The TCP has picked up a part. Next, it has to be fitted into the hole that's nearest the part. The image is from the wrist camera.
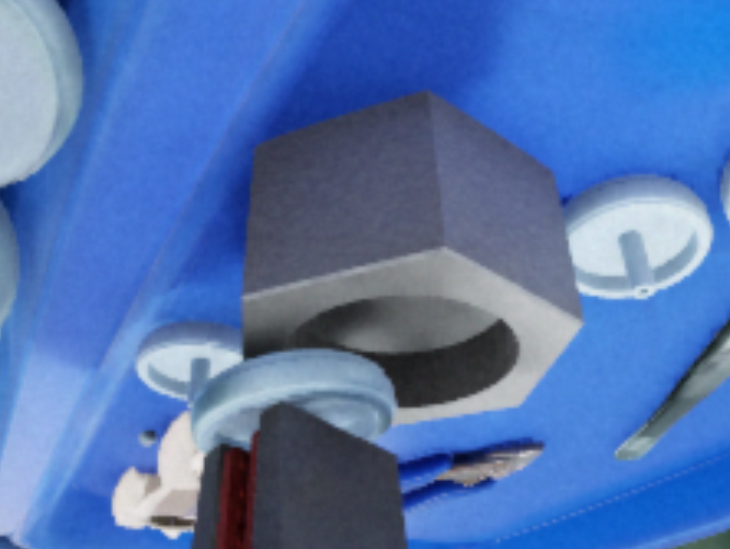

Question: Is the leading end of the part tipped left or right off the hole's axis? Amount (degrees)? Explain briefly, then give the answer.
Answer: Leading end at (290, 395)
10 mm back along its center line: (298, 454)
If it were straight, that would be at (287, 454)
The difference has a component of 11.0 px right
At about 6.53 px/mm, that's 11.0 / 6.53 = 1.7 mm
Its tail end leans asin(1.7 / 10) = 10° that way, so its leading end points left
Answer: 10 degrees left
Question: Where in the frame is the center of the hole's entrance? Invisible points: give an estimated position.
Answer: (401, 359)
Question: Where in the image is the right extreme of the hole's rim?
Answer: (517, 361)
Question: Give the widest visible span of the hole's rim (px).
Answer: 236
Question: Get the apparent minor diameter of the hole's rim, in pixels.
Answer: 113
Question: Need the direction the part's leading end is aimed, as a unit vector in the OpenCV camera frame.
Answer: [-0.13, -0.91, 0.39]
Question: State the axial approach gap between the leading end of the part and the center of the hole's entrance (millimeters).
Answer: 5.4
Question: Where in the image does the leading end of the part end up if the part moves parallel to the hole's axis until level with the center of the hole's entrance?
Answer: (291, 365)
